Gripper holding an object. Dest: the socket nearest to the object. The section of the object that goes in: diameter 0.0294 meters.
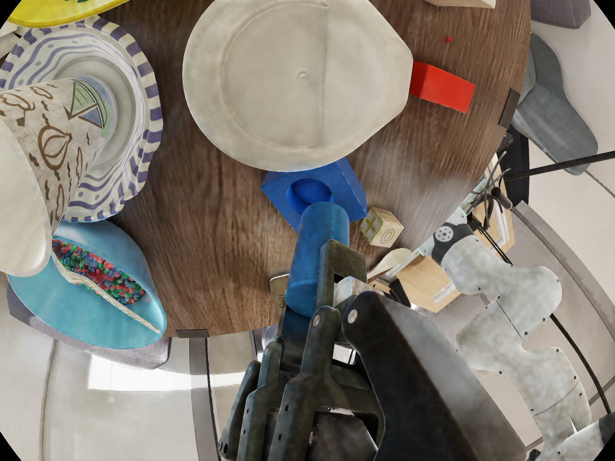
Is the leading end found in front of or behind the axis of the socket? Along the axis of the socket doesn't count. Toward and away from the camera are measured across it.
In front

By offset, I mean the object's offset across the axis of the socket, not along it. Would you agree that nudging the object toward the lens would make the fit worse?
Yes

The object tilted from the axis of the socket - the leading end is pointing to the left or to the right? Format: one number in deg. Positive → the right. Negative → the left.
0

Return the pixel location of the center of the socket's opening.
(309, 198)

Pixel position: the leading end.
(325, 220)

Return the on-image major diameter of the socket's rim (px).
47 px

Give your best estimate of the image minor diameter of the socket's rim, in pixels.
38 px

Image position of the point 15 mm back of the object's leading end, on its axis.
(323, 236)

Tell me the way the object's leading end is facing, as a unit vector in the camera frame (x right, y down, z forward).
[0.12, -0.64, 0.76]

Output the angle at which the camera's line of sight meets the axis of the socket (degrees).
36 degrees

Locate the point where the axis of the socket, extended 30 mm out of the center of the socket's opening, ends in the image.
(303, 226)

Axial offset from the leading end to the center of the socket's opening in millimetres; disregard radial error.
23.0 mm

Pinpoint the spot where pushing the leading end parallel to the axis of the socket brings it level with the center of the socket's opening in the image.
(327, 199)

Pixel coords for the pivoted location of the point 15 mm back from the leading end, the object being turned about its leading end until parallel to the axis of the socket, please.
(323, 237)
